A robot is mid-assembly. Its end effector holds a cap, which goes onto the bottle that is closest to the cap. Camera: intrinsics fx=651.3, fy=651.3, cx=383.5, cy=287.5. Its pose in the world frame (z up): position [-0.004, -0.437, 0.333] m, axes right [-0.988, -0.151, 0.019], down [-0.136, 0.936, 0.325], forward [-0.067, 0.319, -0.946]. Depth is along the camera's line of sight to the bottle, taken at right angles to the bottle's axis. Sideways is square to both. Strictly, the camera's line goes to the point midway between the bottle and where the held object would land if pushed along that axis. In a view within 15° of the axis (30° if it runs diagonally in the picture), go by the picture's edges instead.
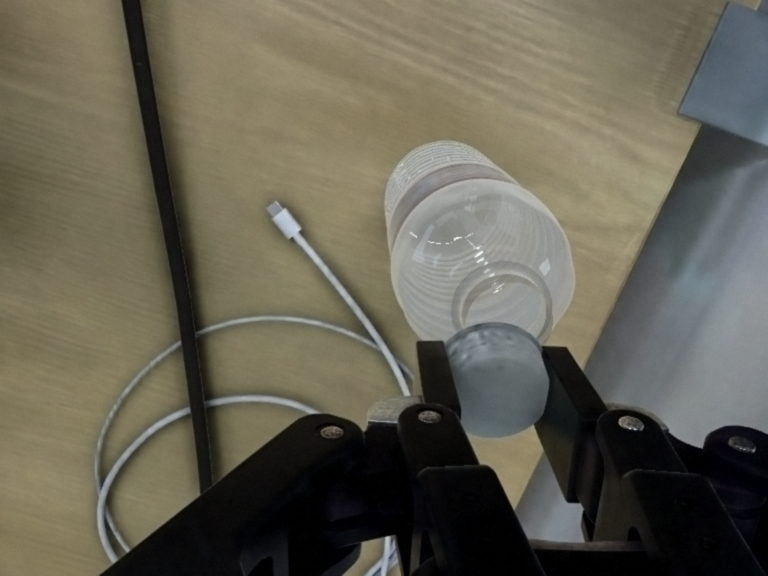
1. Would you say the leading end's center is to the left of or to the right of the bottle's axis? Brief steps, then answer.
Leading end at (489, 369), bottle at (503, 314)
Gap along the axis ≈ 28.7 mm
Pushed straight on, it lands at (472, 326)
Its miss has a component of 33.1 px to the left
Scale that way ≈ 3.39 px/mm
Offset = 33.1 / 3.39 = 9.8 mm
Answer: Left
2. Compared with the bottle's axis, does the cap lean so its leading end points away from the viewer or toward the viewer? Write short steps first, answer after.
Leading end at (489, 369)
10 mm back along its center line: (495, 393)
If it were straight, that would be at (496, 387)
The difference has a component of 5.7 px away from the viewer
At about 3.66 px/mm, that's 5.7 / 3.66 = 1.6 mm
Its tail end leans asin(1.6 / 10) = 9° that way, so its leading end points toward the viewer
Answer: Toward
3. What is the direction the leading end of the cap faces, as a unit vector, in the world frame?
[0.02, -0.18, -0.98]
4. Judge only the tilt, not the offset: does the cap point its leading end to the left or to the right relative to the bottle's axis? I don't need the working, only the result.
Right
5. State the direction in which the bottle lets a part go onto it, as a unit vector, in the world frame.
[0.00, 0.00, -1.00]
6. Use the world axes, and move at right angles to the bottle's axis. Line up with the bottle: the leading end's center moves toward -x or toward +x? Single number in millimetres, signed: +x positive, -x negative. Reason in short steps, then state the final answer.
Move to the right ≈ 9.8 mm, along [-0.83, -0.56, 0.00]
Move away from the viewer ≈ 0.6 mm, along [-0.56, 0.83, 0.00]
x: 9.8 × -0.83 + 0.6 × -0.56 = -8.5 mm
Answer: -8.5
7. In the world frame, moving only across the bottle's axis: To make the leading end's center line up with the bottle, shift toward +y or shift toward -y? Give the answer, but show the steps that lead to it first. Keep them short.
Move to the right ≈ 9.8 mm, along [-0.83, -0.56, 0.00]
Move away from the viewer ≈ 0.6 mm, along [-0.56, 0.83, 0.00]
y: 9.8 × -0.56 + 0.6 × 0.83 = -5.0 mm
Answer: -y
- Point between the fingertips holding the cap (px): (487, 375)
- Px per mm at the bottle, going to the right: 3.4
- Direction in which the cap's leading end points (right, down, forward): [-0.01, -0.49, 0.87]
